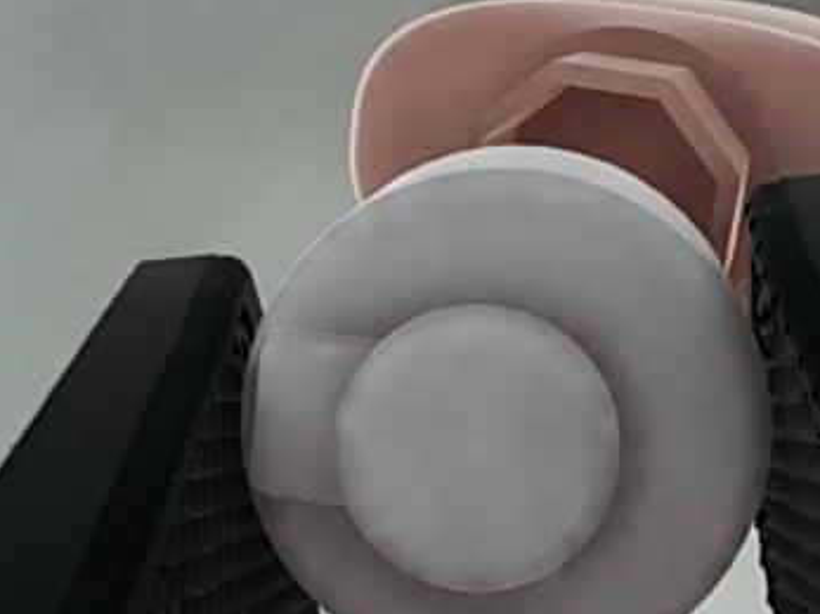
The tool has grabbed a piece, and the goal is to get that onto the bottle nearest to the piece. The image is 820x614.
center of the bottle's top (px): (589, 210)
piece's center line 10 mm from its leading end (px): (507, 416)
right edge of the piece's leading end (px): (747, 375)
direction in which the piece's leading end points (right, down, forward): [0.08, -0.20, 0.98]

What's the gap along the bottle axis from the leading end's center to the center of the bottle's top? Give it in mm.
Can't tell exactly from nearly end-on: probably 11 to 22 mm. A look from the side would help.
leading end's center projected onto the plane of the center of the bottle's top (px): (568, 307)
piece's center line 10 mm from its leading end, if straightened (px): (481, 419)

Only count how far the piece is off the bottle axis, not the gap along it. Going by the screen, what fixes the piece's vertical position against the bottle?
Bring it higher

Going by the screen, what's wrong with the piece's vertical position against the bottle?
It's low

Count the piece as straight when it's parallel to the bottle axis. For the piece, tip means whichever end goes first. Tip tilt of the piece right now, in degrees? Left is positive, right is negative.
+8°

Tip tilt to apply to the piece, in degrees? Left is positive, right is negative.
-8°

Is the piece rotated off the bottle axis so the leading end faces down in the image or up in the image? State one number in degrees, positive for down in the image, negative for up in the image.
1
